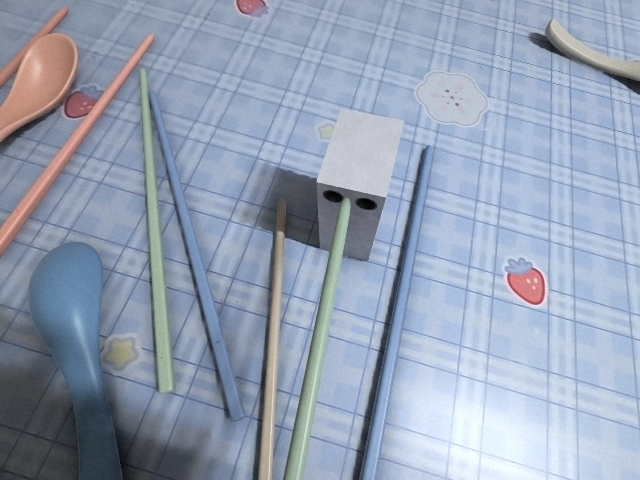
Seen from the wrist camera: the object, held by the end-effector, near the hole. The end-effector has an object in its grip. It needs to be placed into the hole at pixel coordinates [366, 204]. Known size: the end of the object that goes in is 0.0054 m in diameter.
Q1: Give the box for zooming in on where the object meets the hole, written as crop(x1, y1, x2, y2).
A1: crop(290, 170, 390, 270)
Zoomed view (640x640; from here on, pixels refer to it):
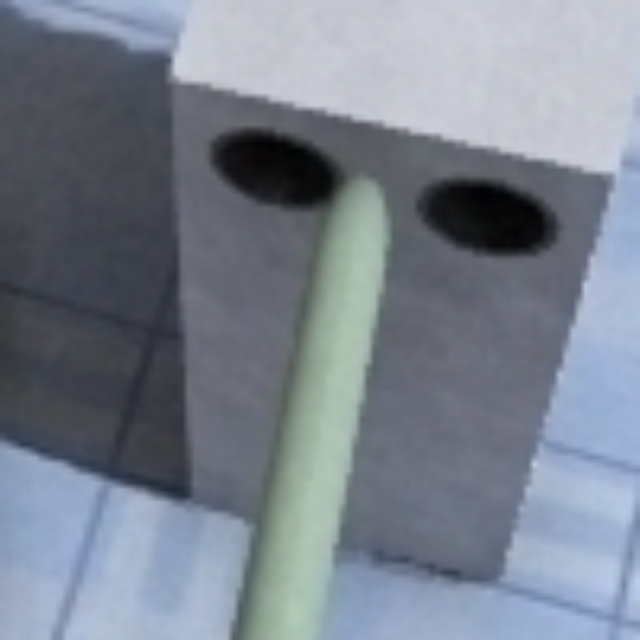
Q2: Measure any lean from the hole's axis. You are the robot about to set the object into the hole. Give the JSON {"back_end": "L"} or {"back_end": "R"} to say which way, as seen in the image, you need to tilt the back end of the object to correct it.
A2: {"back_end": "L"}
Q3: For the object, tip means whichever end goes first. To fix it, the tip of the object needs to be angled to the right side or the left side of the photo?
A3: It needs to be angled to the right side.
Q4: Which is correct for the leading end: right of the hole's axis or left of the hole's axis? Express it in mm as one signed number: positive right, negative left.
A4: -9.2
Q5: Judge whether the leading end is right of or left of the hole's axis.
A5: left
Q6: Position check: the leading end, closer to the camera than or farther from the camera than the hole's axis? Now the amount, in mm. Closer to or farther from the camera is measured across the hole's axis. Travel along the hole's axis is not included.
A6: 3.5 mm closer
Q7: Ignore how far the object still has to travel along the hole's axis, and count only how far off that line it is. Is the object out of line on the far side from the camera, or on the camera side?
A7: On the camera side, 3.5 mm.
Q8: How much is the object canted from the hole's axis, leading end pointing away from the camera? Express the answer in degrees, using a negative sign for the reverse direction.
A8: 1
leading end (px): [363, 177]
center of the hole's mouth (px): [487, 218]
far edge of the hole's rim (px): [478, 248]
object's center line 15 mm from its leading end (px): [327, 365]
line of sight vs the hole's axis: 59°
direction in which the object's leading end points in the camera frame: [0.19, -0.89, 0.42]
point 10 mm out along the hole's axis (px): [456, 338]
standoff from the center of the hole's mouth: 1.5 mm
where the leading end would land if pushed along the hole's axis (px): [368, 159]
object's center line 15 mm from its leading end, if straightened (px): [310, 362]
